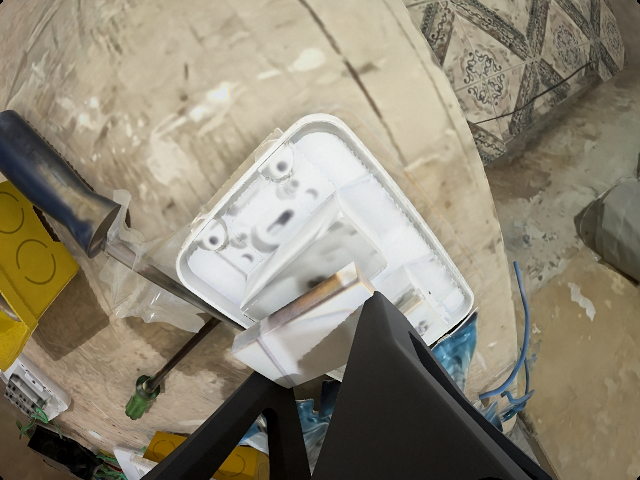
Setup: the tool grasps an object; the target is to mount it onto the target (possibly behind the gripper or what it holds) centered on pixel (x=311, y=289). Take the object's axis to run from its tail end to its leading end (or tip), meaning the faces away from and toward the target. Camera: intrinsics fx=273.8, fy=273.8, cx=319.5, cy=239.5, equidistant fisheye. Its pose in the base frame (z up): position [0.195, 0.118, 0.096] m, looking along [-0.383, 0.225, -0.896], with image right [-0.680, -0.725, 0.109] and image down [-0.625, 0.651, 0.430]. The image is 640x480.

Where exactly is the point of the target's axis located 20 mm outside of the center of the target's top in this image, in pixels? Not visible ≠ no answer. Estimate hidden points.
(318, 335)
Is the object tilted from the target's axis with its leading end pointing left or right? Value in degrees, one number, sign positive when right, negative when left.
6
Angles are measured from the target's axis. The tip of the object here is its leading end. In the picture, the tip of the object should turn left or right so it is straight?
left
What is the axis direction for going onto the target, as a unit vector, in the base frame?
[0.00, 0.00, -1.00]
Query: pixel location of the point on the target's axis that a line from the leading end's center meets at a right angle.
(314, 308)
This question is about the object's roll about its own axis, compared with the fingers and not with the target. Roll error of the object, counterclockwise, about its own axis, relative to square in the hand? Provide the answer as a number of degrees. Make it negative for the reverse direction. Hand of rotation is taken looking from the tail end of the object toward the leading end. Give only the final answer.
-6
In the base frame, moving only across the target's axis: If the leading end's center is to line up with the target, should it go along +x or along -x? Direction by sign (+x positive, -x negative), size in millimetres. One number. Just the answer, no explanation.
7.4
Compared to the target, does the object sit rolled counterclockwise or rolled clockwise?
Clockwise
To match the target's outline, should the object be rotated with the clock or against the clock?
against
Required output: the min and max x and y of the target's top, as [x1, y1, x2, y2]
[236, 215, 390, 344]
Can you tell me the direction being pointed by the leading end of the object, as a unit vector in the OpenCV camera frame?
[-0.01, -0.44, 0.90]
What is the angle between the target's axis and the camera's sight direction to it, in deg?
36 degrees
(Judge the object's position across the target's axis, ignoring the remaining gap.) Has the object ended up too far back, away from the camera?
Yes
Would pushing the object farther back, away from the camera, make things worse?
Yes
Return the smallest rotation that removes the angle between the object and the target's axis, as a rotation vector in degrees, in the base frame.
[4, -4, 0]
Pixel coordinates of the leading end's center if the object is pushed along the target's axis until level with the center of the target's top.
(313, 312)
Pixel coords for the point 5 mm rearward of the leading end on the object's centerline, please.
(316, 343)
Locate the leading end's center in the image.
(316, 331)
